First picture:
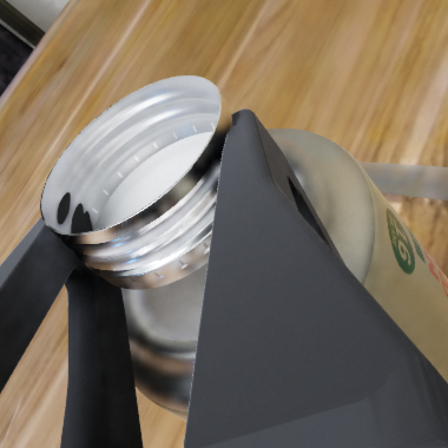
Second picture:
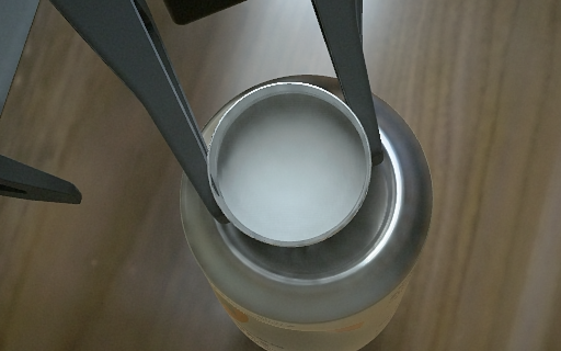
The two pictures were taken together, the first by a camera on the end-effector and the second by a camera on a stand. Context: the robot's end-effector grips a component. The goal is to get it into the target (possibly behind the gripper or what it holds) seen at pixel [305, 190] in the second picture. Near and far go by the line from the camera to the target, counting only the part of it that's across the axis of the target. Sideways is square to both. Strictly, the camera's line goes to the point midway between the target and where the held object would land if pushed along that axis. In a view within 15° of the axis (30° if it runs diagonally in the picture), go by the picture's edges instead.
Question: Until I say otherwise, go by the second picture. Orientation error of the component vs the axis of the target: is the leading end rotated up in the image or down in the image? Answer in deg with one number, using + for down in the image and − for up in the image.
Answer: -8
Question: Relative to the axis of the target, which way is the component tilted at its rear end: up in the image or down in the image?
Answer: Down
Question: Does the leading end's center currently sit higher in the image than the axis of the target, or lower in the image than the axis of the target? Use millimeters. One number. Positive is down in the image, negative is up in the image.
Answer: -2.6
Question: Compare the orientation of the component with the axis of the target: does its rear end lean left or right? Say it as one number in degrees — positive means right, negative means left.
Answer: -1
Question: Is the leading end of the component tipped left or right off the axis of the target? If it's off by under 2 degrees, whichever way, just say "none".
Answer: none
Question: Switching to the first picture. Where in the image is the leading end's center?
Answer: (177, 209)
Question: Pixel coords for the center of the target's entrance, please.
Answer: (208, 235)
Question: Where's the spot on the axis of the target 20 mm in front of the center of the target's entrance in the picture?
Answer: (148, 182)
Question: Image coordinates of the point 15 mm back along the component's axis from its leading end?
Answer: (133, 156)
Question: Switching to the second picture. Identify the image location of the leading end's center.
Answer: (292, 168)
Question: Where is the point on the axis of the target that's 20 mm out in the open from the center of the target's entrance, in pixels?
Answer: (304, 173)
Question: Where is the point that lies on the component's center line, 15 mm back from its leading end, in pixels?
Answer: (289, 164)
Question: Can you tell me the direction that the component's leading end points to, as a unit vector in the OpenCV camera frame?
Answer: [0.06, 0.07, 1.00]
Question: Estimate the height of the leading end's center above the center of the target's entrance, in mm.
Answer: 13.6 mm
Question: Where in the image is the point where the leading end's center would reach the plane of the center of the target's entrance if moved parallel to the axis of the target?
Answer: (293, 180)
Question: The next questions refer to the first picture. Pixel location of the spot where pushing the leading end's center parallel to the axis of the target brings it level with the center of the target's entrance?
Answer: (217, 245)
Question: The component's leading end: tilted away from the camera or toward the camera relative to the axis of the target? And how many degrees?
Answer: Toward, 4 degrees
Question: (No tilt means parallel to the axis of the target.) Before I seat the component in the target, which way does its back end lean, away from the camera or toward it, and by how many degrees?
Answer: Away from the camera, by 4 degrees.
